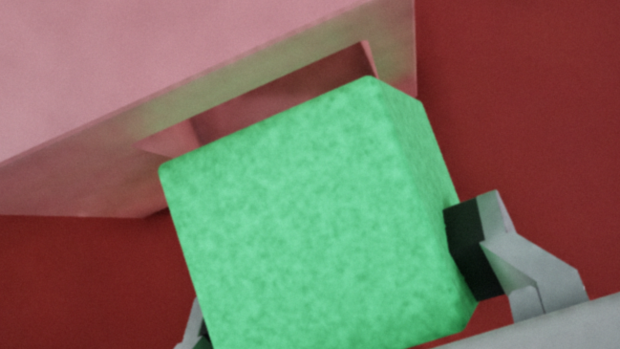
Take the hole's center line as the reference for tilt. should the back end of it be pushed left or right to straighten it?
right

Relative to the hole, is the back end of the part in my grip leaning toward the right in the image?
No

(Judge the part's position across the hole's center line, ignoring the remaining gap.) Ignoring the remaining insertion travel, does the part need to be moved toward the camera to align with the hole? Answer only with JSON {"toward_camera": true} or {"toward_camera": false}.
{"toward_camera": true}

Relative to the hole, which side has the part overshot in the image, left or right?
Right

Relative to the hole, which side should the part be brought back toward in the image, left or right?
Left

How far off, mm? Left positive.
-5.1 mm
